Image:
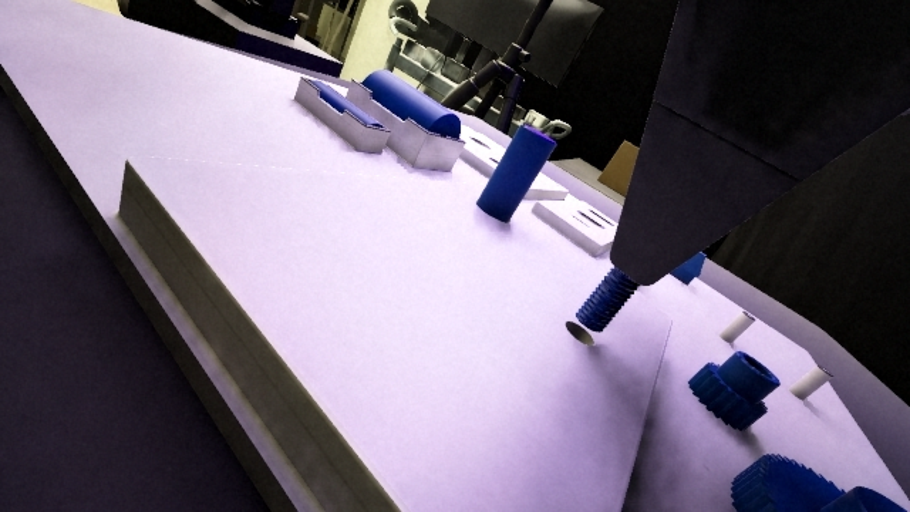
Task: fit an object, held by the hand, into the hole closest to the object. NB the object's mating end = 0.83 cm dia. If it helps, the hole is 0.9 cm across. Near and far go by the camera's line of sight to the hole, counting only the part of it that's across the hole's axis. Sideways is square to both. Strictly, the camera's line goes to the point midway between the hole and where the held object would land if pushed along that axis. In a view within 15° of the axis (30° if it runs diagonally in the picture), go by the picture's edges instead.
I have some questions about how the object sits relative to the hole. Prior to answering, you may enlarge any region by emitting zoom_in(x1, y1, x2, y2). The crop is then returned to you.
zoom_in(520, 230, 670, 380)
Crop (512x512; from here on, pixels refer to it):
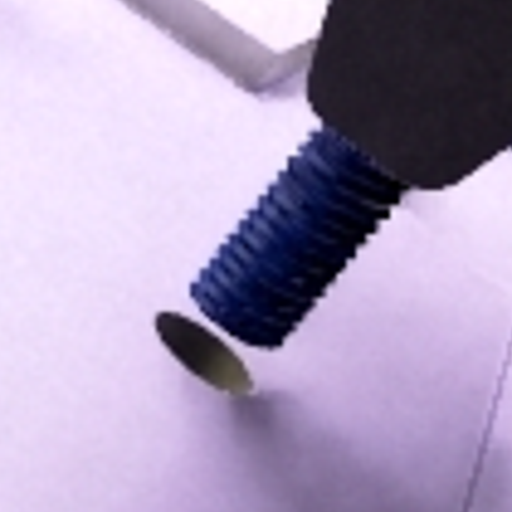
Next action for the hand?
It's lined up and straight, so push it straight in.
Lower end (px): (233, 316)
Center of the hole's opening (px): (204, 351)
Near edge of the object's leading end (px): (221, 331)
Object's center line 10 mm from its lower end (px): (311, 220)
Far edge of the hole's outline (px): (217, 335)
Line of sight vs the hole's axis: 67 deg
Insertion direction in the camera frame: [-0.46, 0.79, 0.40]
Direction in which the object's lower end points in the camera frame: [-0.45, 0.80, 0.40]
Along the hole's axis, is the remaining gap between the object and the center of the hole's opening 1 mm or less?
No
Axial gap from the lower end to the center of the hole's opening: 4 mm
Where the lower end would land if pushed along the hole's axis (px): (205, 351)
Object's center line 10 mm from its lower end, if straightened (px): (312, 221)
